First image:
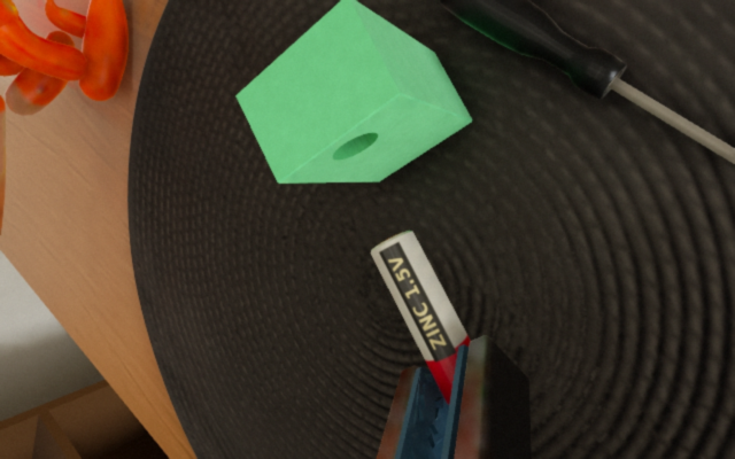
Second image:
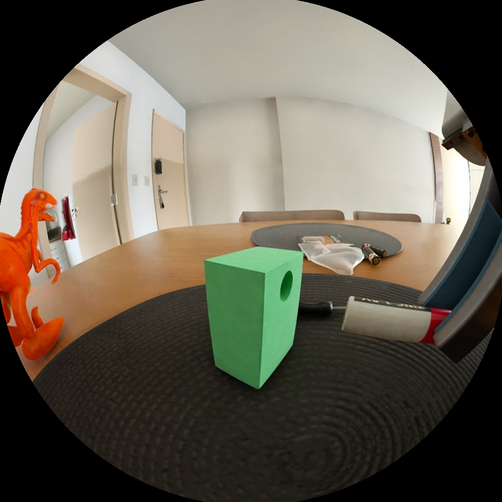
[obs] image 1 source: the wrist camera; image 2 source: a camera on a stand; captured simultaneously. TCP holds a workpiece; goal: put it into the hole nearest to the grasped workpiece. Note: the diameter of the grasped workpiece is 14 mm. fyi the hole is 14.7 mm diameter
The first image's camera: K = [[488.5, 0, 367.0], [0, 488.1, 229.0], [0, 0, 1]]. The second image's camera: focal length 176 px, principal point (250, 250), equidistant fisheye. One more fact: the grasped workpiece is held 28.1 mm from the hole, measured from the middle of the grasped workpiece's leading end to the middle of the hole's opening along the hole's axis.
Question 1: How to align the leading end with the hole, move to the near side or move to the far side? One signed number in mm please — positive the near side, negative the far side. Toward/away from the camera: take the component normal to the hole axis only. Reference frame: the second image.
-3

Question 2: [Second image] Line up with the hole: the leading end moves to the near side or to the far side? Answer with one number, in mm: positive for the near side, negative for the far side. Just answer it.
-3

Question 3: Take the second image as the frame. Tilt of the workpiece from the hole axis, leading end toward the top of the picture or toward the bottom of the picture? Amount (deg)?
0°

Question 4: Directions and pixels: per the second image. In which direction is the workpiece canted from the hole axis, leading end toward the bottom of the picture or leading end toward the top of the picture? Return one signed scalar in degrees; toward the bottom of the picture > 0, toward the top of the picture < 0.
0
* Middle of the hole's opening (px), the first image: (355, 146)
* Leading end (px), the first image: (390, 239)
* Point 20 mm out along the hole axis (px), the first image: (386, 207)
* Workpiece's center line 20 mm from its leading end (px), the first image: (421, 300)
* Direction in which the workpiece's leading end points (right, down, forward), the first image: [-0.45, -0.88, 0.14]
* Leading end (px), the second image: (344, 313)
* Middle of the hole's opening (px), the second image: (286, 286)
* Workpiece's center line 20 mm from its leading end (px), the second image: (390, 321)
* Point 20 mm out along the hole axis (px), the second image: (329, 294)
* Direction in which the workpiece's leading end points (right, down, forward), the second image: [-0.83, -0.12, 0.54]
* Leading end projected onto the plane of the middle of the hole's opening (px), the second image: (281, 299)
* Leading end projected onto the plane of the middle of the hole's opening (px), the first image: (348, 157)
